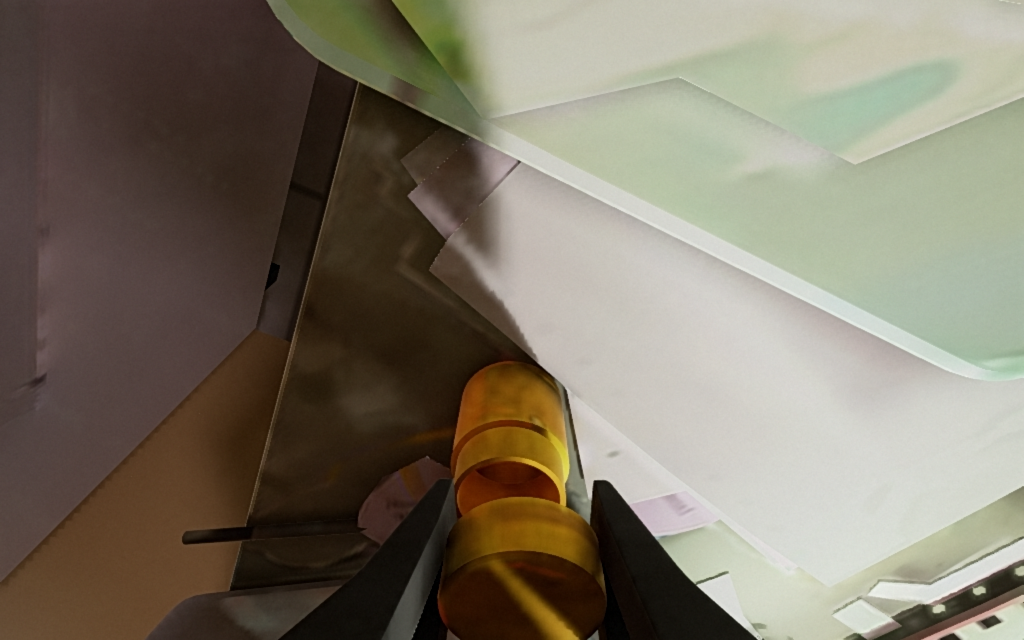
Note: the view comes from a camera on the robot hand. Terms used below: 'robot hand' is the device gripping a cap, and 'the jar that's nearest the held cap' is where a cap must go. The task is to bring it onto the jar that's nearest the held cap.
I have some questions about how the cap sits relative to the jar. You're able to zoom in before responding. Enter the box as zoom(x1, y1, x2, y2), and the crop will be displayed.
zoom(400, 390, 650, 640)
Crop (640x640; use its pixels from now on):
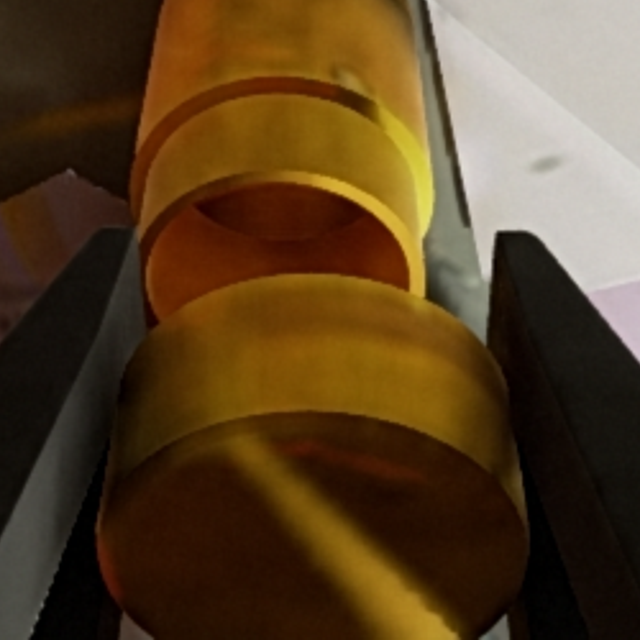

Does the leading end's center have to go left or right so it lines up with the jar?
left

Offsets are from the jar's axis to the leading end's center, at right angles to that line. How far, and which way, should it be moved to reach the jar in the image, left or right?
3 mm left

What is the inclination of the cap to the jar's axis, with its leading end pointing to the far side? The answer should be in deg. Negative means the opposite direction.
-1

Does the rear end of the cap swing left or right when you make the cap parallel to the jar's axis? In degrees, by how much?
0 deg

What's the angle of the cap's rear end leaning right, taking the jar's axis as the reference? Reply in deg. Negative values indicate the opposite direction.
0

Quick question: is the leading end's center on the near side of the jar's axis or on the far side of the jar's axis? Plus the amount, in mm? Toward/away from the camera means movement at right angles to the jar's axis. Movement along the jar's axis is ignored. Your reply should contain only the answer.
near side, 2 mm

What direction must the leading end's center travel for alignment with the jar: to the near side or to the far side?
far side

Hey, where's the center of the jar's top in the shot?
(278, 284)

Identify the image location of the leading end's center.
(313, 418)

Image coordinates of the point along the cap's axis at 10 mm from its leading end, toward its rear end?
(311, 547)

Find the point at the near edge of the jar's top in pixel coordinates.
(279, 168)

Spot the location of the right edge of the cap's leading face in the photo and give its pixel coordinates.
(510, 423)

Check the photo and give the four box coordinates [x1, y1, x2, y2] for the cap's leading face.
[117, 273, 510, 545]

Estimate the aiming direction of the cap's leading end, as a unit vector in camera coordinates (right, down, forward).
[0.03, -0.45, 0.89]

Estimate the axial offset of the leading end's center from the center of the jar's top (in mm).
15 mm

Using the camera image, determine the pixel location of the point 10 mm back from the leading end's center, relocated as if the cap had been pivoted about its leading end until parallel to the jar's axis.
(312, 546)
